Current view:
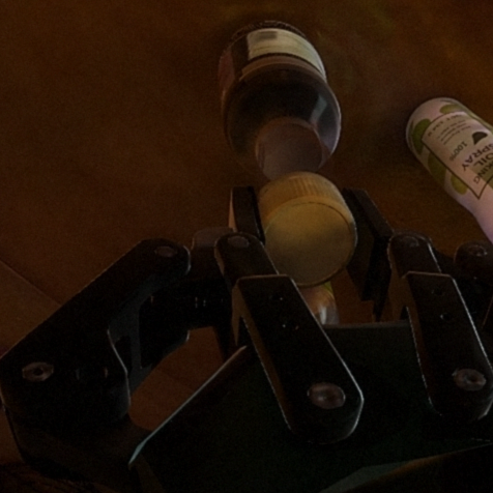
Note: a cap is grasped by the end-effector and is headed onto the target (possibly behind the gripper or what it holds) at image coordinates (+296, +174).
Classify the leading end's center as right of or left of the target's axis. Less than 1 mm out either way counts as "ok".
Left
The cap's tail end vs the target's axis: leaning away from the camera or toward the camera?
Toward
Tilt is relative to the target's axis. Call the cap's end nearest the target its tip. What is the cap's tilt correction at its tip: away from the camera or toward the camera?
The tip needs 2° toward the camera.
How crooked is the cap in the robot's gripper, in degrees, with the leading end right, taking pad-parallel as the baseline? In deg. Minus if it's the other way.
1
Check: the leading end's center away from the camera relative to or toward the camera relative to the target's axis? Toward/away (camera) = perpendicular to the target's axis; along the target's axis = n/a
Away
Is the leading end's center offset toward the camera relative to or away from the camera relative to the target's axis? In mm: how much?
Away, 10.5 mm
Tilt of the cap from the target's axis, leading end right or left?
Left
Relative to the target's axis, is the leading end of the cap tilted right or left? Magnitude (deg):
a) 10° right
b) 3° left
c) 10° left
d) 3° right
b
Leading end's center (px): (297, 218)
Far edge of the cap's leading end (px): (307, 259)
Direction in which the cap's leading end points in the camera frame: [0.00, -0.27, 0.96]
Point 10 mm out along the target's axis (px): (299, 185)
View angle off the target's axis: 24°
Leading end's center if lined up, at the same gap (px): (300, 188)
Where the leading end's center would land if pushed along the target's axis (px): (293, 202)
